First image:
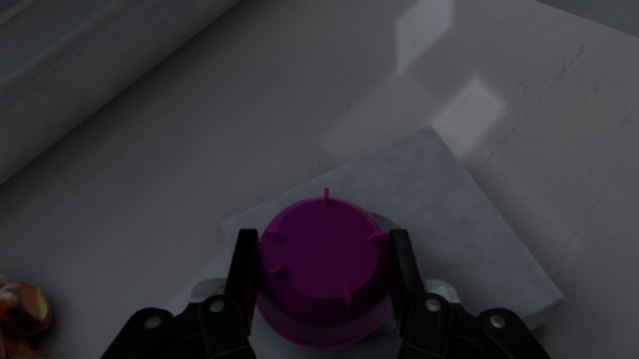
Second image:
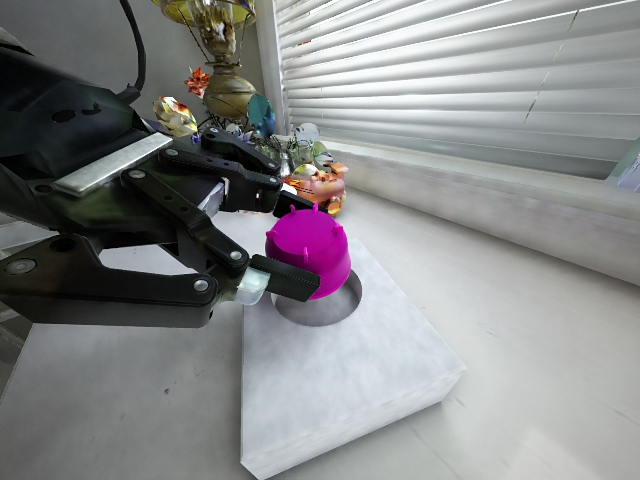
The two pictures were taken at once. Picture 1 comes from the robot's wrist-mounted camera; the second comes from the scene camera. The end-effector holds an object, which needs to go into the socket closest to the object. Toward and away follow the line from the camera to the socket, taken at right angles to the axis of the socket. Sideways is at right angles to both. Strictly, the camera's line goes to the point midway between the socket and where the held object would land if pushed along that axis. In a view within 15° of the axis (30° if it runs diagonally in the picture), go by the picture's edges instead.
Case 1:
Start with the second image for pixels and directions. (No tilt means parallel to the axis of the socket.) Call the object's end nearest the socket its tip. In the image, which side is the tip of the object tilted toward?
Right

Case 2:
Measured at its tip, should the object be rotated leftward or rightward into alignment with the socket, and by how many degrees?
Leftward, 2°

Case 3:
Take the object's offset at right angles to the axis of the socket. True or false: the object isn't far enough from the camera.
False

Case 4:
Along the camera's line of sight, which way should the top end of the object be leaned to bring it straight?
Away from the camera

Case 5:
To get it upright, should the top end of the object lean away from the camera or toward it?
away

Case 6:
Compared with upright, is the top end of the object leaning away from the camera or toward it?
toward

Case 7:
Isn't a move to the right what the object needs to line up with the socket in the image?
Yes

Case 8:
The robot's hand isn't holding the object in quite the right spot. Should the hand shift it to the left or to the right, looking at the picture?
It should shift it to the right.

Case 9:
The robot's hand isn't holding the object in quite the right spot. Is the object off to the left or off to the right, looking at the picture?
It's off to the left.
